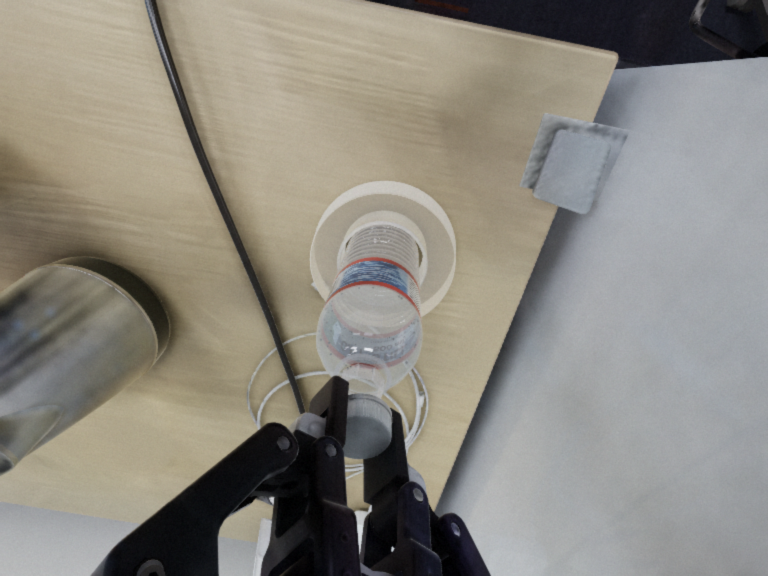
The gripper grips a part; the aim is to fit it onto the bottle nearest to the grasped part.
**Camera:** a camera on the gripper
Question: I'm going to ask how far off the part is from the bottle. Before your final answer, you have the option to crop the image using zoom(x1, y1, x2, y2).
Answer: zoom(300, 320, 430, 450)
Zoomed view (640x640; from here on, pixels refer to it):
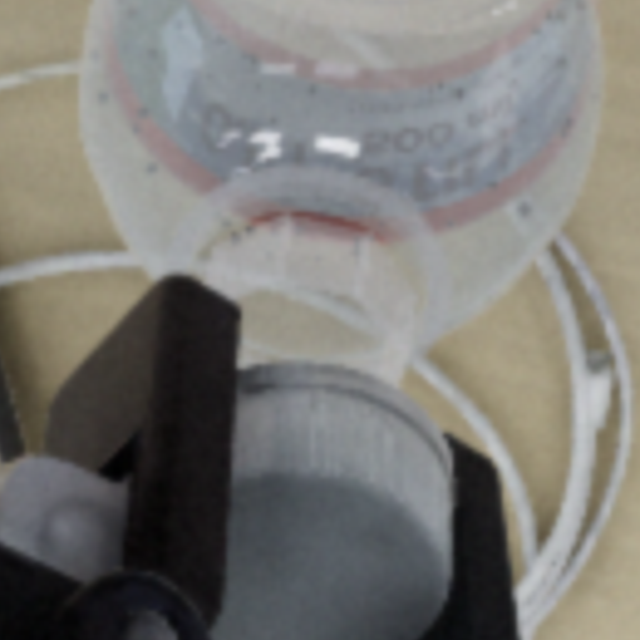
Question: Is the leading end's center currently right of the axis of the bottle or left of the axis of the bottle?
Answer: Right
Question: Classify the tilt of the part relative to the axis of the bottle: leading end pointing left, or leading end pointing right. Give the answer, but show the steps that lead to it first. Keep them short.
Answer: Leading end at (297, 476)
10 mm back along its center line: (293, 565)
If it were straight, that would be at (283, 565)
The difference has a component of 9.8 px right
At about 11.49 px/mm, that's 9.8 / 11.49 = 0.9 mm
Its back end leans asin(0.9 / 10) = 5° that way, so its leading end points left
Final answer: Left
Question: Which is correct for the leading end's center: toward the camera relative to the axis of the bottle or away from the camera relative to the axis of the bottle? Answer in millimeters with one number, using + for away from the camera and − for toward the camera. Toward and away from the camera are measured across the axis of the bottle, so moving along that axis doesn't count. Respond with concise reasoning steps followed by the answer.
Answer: Leading end at (297, 476), bottle at (296, 358)
Gap along the axis ≈ 18.3 mm
Pushed straight on, it lands at (318, 335)
Its miss has a component of 25.4 px toward the camera
Scale that way ≈ 7.4 px/mm
Offset = 25.4 / 7.4 = 3.4 mm
Final answer: -3.4
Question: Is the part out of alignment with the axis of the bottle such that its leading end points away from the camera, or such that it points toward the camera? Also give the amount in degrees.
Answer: Away, 1°
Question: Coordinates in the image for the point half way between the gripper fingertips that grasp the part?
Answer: (279, 421)
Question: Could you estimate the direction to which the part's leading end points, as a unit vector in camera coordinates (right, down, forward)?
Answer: [-0.03, -0.47, 0.88]
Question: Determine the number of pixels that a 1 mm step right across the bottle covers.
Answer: 9.9
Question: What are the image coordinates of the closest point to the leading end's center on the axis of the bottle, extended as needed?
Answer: (273, 499)
